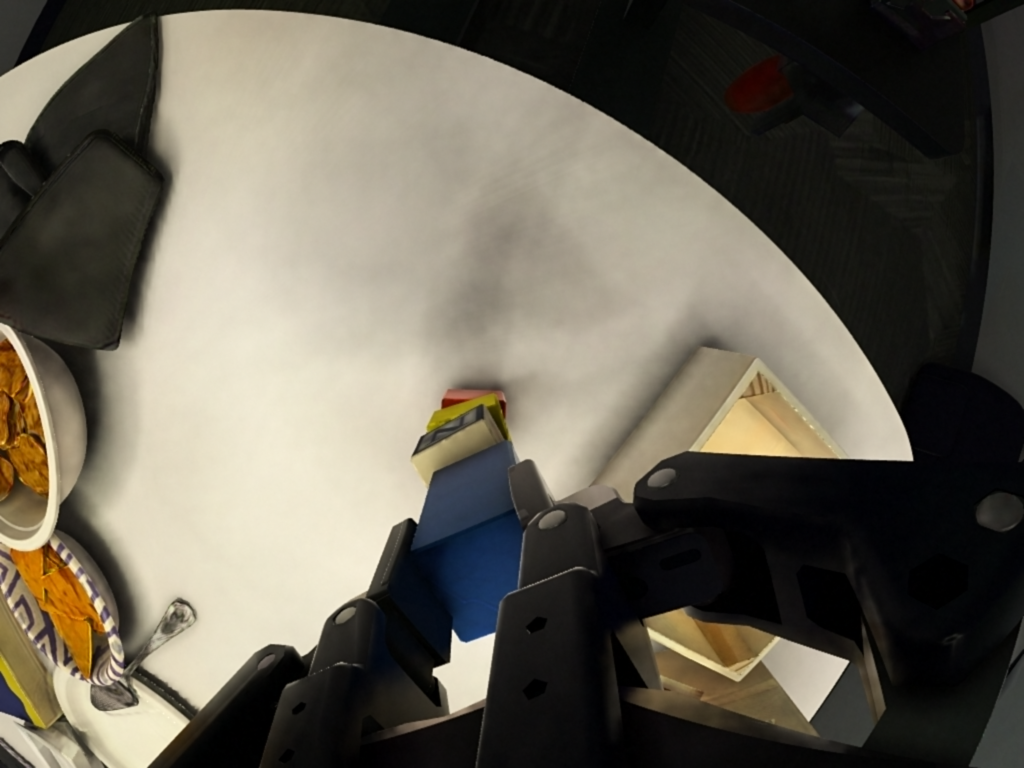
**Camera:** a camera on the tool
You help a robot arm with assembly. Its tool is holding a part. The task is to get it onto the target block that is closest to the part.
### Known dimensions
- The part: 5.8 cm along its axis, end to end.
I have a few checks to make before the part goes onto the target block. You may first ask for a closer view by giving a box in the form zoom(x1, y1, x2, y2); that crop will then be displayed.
zoom(300, 360, 610, 670)
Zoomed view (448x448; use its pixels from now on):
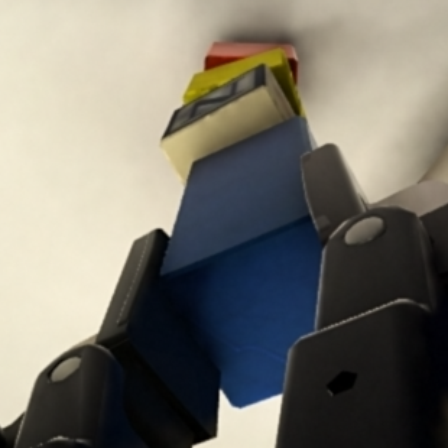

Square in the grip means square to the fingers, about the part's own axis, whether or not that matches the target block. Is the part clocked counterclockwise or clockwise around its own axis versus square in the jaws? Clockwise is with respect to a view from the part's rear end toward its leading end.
clockwise

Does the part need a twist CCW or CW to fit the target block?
It needs a 3.5° twist CCW.

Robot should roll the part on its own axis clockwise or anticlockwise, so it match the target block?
anticlockwise

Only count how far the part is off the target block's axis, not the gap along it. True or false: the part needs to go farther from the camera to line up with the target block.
False

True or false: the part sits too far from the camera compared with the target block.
True

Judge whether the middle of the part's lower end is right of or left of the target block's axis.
right

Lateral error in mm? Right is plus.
7.1 mm

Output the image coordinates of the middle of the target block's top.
(241, 166)

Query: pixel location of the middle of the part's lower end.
(271, 191)

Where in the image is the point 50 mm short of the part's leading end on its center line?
(275, 296)

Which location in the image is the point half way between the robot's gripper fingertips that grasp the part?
(257, 233)

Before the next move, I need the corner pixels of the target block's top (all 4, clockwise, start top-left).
(155, 141), (266, 83), (326, 189), (218, 243)

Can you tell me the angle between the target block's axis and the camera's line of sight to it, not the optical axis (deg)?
19.2°

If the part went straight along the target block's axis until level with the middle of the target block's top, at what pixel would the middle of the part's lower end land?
(270, 189)
